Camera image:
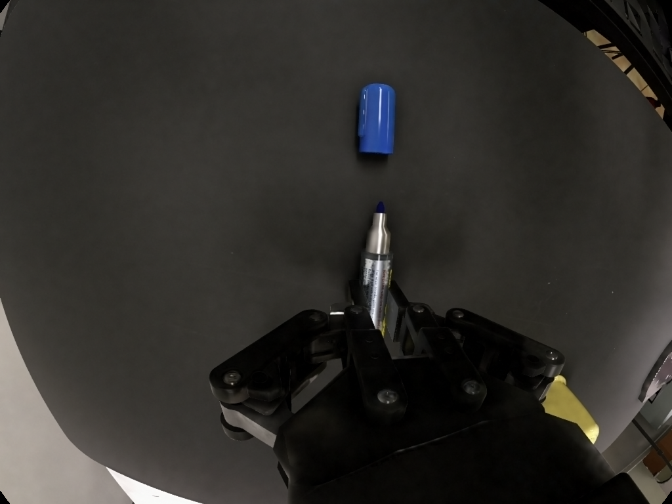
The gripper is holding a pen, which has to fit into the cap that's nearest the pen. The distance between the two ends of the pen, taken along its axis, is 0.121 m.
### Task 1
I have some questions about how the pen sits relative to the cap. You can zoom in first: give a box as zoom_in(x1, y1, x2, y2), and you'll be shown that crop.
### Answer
zoom_in(320, 120, 470, 270)
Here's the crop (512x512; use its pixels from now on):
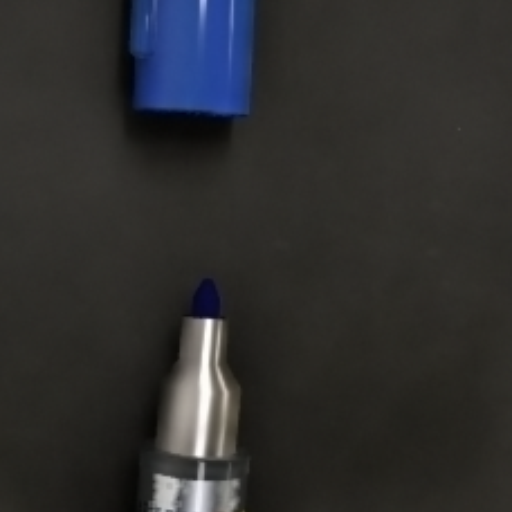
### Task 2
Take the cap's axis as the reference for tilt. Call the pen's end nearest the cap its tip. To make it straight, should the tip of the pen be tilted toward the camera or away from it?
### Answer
The tip should be tilted 6° toward the camera.
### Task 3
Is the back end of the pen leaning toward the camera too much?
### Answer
Yes
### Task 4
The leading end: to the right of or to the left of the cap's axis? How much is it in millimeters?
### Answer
right, 4 mm
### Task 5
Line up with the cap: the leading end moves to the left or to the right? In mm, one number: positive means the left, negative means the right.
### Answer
4
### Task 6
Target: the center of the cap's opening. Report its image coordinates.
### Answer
[190, 113]
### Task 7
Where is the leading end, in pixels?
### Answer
[208, 277]
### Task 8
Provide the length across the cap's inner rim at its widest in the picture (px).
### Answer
87 px
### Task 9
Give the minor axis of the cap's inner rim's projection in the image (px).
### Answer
2 px
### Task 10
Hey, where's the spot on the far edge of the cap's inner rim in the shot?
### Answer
[191, 114]
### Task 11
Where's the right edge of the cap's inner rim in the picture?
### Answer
[234, 116]
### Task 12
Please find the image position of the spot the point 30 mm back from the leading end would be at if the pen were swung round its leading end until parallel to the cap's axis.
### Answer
[193, 458]
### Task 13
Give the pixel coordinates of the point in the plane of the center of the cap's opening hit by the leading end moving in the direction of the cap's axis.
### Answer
[218, 115]
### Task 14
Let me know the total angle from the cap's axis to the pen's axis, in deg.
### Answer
6°
